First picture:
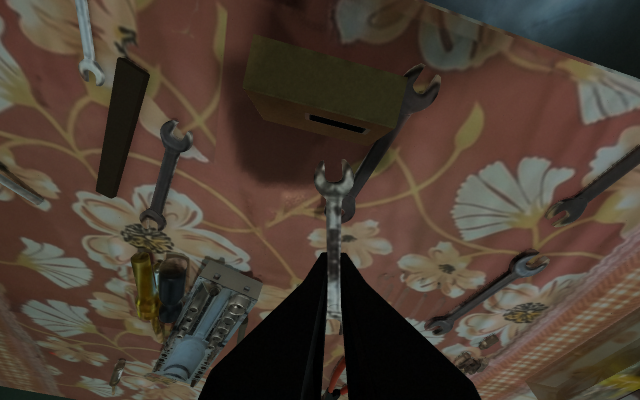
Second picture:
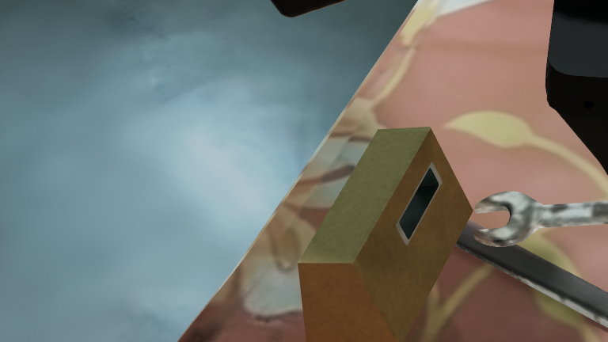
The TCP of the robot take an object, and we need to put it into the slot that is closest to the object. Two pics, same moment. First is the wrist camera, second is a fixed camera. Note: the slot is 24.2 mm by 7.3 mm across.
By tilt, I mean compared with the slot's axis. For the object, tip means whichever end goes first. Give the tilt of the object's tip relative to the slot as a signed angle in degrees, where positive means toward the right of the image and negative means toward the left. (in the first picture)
-13.2°
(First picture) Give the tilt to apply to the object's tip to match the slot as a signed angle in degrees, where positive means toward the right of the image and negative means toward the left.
+13.2°
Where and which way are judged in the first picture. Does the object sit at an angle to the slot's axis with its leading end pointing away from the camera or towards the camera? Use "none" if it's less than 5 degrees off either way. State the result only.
towards
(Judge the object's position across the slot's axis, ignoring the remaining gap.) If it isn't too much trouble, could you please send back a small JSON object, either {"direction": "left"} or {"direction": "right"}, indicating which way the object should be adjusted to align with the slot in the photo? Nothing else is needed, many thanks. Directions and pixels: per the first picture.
{"direction": "left"}
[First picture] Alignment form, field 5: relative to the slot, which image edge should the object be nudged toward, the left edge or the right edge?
Left edge
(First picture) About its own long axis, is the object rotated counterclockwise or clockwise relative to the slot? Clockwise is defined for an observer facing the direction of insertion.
counterclockwise
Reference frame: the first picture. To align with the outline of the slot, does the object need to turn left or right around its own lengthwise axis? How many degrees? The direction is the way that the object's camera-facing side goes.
right, 6.6 degrees
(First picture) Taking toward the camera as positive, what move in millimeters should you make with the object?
10.6 mm
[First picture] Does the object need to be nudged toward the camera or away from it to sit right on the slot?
Toward it
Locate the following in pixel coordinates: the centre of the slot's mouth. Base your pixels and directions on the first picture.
(337,124)
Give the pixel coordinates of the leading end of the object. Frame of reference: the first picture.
(333,159)
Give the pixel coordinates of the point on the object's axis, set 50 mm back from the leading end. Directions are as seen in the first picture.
(333,254)
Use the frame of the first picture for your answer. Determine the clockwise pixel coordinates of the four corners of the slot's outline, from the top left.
(309,114), (366,128), (361,133), (309,119)
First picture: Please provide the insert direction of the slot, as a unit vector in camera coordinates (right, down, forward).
[0.23, -0.97, -0.05]
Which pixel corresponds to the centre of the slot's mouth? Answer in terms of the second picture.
(419,203)
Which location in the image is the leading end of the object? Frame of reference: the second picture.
(473,220)
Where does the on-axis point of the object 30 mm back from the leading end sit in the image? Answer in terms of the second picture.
(574,214)
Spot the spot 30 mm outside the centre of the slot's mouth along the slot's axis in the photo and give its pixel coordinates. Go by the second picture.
(507,201)
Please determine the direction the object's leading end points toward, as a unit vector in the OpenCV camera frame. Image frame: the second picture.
[-0.94, 0.07, 0.33]
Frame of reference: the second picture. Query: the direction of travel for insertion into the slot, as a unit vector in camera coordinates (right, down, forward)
[-0.80, 0.03, 0.60]
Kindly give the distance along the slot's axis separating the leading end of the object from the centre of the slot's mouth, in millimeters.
13.0 mm
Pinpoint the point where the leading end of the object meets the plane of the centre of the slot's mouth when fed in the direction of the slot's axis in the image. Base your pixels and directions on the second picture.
(436,221)
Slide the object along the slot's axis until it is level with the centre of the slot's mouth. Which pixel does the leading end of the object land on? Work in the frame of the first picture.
(339,132)
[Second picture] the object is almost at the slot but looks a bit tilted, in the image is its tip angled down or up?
its tip is angled down.
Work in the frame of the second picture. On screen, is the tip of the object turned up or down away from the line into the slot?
down
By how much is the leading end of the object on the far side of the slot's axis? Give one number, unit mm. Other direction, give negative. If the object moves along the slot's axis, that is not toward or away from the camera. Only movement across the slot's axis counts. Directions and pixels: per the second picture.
9.3
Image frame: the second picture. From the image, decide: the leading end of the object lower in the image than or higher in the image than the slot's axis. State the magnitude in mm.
lower, 5.5 mm
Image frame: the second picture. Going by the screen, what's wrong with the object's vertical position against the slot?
It's low
